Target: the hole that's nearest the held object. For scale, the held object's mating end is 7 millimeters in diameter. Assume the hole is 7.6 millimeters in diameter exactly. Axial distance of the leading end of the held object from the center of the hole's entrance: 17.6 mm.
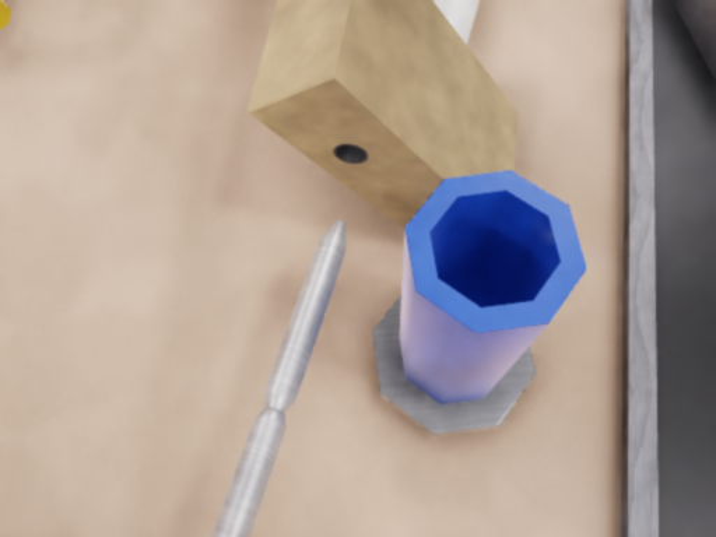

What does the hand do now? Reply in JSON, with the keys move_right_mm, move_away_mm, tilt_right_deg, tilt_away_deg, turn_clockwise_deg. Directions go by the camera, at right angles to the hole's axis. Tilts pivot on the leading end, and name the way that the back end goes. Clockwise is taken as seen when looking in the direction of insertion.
{"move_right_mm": -0.7, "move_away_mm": -3.4, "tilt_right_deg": 7, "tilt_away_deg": 5, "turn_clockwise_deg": 0}
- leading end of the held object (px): [340, 222]
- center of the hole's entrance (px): [350, 154]
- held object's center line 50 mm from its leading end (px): [271, 419]
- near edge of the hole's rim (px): [352, 146]
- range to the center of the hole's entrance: 15.2 cm
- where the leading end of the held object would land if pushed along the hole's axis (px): [352, 161]
